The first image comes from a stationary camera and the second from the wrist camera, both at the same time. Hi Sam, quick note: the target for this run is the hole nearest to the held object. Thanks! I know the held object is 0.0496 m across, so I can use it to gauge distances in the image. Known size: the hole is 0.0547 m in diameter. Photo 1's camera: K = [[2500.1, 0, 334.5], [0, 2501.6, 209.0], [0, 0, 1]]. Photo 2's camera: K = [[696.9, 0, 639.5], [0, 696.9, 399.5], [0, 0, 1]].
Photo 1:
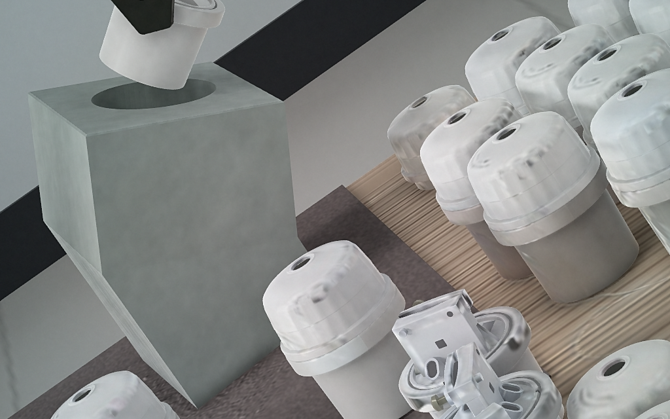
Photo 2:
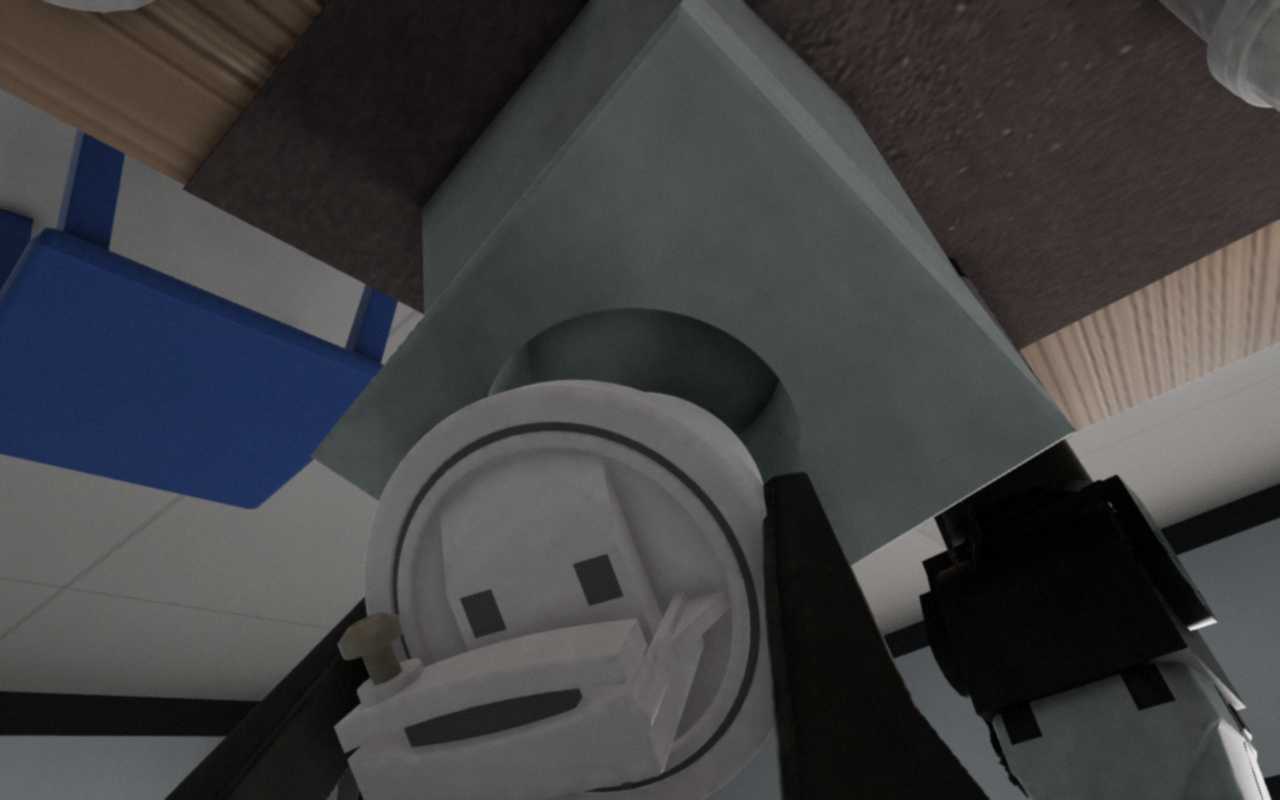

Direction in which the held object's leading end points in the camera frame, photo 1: [-0.35, 0.89, 0.30]
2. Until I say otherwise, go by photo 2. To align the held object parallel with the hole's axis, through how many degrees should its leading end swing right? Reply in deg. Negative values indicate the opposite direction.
-12
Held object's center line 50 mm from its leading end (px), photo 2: [519, 667]
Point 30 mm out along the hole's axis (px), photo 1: [146, 26]
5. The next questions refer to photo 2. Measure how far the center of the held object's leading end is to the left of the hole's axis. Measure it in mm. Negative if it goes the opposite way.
-2
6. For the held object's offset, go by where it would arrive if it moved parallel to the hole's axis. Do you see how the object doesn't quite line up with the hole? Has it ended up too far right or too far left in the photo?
It's ended up too far right.
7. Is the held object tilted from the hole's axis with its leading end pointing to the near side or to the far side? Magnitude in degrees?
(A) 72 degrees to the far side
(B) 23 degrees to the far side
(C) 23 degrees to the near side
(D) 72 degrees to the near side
B
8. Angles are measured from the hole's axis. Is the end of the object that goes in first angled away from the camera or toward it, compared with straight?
away
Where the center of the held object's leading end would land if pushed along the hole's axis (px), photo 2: [650, 470]
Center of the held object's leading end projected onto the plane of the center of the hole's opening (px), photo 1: [144, 94]
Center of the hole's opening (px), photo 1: [153, 93]
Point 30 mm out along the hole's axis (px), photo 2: [618, 586]
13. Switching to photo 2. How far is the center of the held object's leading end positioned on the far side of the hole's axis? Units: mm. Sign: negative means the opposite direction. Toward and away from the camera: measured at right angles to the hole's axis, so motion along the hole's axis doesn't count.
3
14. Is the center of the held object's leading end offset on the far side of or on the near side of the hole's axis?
Far side
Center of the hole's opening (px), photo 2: [639, 453]
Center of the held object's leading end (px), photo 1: [141, 70]
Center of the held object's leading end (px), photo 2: [645, 512]
